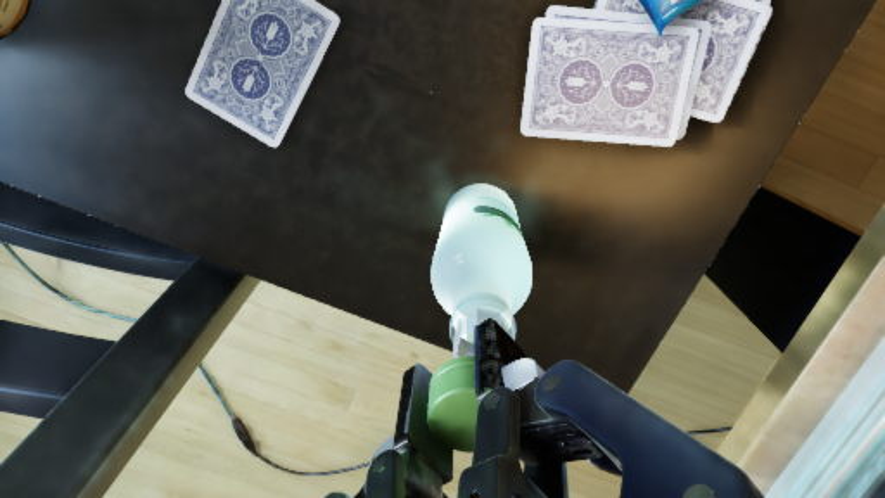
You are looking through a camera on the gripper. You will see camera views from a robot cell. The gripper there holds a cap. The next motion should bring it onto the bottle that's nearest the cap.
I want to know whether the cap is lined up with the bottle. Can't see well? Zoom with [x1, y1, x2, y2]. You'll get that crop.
[400, 260, 580, 440]
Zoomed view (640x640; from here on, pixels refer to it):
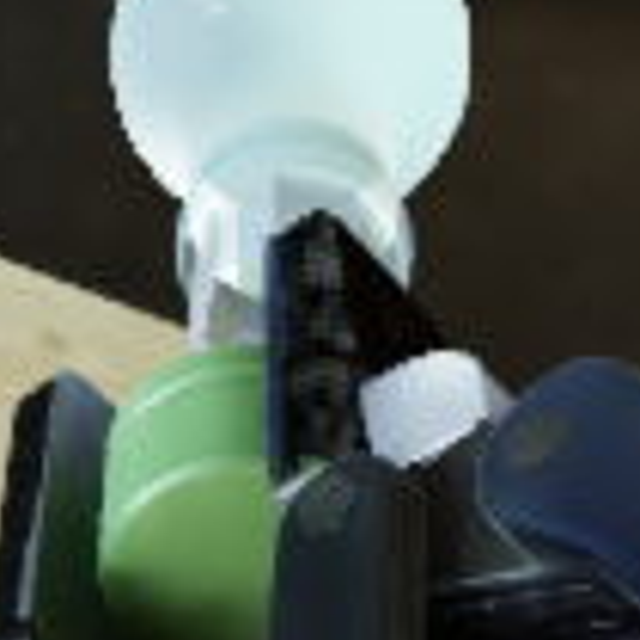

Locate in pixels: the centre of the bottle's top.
(295, 324)

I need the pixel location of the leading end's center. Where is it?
(250, 459)

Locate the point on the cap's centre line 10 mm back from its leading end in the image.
(250, 533)

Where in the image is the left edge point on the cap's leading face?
(107, 458)

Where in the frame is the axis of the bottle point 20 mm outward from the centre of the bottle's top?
(298, 439)

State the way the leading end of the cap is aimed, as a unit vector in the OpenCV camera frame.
[0.04, -0.45, 0.89]

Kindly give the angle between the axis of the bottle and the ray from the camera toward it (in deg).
31

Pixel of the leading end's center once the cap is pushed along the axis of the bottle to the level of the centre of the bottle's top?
(252, 368)

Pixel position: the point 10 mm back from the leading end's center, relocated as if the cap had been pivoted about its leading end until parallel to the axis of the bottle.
(249, 524)

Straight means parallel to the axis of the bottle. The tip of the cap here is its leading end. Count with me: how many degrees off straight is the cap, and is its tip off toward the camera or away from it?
6 degrees, toward the camera.

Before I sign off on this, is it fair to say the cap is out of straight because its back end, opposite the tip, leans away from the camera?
Yes

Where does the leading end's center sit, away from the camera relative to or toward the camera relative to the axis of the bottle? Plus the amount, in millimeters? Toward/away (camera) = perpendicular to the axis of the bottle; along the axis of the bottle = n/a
5 mm away

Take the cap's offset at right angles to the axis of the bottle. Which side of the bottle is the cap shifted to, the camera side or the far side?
The far side, 5 mm.
